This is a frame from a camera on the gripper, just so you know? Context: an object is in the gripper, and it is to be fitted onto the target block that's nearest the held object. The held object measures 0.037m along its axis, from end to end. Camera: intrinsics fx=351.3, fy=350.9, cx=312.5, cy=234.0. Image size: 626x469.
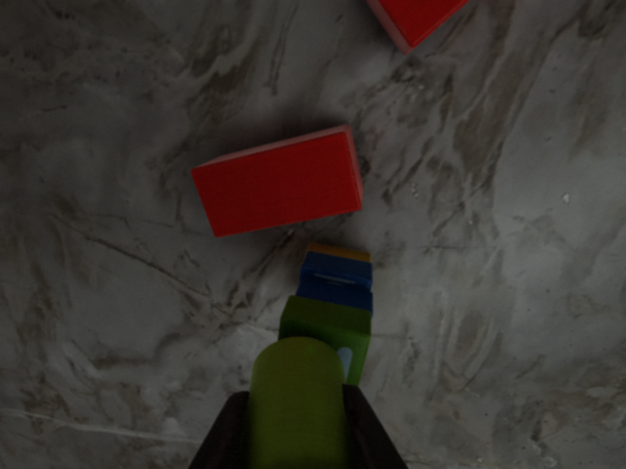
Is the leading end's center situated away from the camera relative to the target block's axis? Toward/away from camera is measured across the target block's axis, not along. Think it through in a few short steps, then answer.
Leading end at (297, 372), target block at (318, 362)
Gap along the axis ≈ 5.2 mm
Pushed straight on, it lands at (301, 360)
Its miss has a component of 2.5 px away from the camera
Scale that way ≈ 2.39 px/mm
Offset = 2.5 / 2.39 = 1.0 mm
So: Yes

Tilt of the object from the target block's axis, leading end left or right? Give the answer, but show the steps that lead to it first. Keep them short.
Leading end at (297, 372)
20 mm back along its center line: (298, 429)
If it were straight, that would be at (283, 429)
The difference has a component of 15.3 px right
At about 3.88 px/mm, that's 15.3 / 3.88 = 3.9 mm
Its tail end leans asin(3.9 / 20) = 11° that way, so its leading end points left
So: Left

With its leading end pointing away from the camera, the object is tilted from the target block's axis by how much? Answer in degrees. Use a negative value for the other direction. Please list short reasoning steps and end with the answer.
Leading end at (297, 372)
20 mm back along its center line: (298, 429)
If it were straight, that would be at (283, 429)
The difference has a component of 2.4 px toward the camera
At about 2.67 px/mm, that's 2.4 / 2.67 = 0.9 mm
Its tail end leans asin(0.9 / 20) = 3° that way, so its leading end points away from the camera
So: 3

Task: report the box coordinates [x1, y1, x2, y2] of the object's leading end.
[251, 334, 343, 406]

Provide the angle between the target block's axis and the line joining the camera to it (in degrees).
43°

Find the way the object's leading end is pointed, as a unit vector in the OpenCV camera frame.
[-0.05, -0.37, 0.93]

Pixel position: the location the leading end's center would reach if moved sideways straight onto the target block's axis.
(316, 374)
